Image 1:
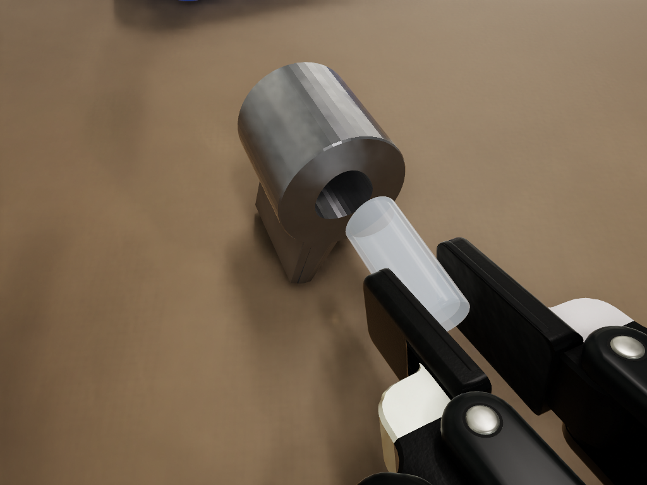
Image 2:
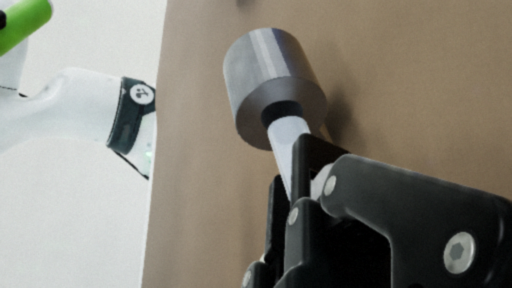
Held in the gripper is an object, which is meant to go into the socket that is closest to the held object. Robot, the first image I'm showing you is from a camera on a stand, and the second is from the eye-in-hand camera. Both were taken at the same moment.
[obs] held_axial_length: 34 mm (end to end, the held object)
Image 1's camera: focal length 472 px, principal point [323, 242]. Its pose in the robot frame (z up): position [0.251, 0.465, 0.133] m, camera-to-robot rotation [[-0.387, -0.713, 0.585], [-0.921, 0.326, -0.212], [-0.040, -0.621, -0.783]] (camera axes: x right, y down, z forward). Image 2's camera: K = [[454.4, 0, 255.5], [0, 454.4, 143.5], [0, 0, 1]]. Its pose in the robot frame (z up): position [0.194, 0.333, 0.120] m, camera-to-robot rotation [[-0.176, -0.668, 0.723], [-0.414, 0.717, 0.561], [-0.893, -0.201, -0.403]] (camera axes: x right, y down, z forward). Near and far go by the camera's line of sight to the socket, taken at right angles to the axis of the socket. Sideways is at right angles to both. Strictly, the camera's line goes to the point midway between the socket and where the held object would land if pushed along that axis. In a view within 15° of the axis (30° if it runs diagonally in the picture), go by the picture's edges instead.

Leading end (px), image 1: [372, 219]
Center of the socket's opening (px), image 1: [344, 196]
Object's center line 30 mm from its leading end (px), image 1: [433, 307]
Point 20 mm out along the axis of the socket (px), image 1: [376, 247]
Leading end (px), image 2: [287, 131]
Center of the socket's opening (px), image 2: [282, 116]
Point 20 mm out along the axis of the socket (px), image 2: [293, 149]
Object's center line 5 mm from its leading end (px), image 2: [290, 139]
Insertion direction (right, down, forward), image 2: [-0.18, -0.67, 0.72]
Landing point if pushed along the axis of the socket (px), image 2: [280, 111]
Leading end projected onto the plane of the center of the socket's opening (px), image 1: [352, 188]
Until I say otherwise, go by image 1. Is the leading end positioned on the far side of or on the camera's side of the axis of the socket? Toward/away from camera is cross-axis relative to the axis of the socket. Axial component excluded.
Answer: Camera's side
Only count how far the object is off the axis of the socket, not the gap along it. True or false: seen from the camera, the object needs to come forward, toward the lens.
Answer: False
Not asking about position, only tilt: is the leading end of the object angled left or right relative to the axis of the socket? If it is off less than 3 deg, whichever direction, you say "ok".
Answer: ok
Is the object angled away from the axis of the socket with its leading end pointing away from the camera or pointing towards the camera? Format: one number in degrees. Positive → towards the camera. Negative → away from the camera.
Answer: 0
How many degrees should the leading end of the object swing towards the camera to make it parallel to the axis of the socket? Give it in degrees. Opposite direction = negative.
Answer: 0
